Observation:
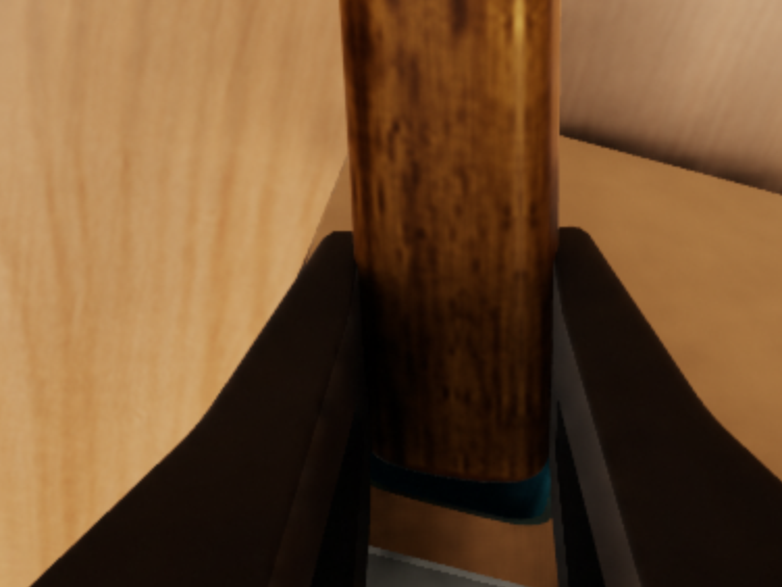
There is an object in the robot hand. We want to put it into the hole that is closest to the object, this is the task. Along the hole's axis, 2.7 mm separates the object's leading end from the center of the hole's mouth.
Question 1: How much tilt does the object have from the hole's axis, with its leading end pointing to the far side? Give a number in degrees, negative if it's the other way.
3
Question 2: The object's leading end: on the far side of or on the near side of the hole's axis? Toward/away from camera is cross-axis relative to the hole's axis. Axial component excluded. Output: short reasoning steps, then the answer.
Leading end at (462, 455), hole at (456, 461)
Gap along the axis ≈ 2.7 mm
Pushed straight in, it lands at (456, 475)
Its miss has a component of 13.2 px to the near side
Scale that way ≈ 7.62 px/mm
Offset = 13.2 / 7.62 = 1.7 mm
Final answer: near side
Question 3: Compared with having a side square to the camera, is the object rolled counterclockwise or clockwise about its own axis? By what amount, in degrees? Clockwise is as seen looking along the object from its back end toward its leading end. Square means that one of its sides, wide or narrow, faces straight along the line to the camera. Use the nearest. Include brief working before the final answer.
Across its leading end, its midline runs from (387, 444) to (538, 465)
Square to the camera, that would run from (385, 457) to (539, 452)
So it's rolled about 13° clockwise
Final answer: clockwise, 13 deg
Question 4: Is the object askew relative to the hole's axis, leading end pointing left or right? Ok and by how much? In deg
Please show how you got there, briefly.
Leading end at (462, 455)
30 mm back along its center line: (455, 189)
If it were straight, that would be at (541, 194)
The difference has a component of 84.0 px left
At about 12.62 px/mm, that's 84.0 / 12.62 = 6.7 mm
Its back end leans asin(6.7 / 30) = 13° that way, so its leading end points right
Final answer: right, 13 deg
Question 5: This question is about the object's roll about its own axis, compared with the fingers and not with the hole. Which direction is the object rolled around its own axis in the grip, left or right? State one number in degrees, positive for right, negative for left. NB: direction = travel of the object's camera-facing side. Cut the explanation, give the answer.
-12
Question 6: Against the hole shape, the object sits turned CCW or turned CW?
CW
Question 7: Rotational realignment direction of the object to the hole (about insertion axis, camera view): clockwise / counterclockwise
counterclockwise
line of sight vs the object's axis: 44 deg
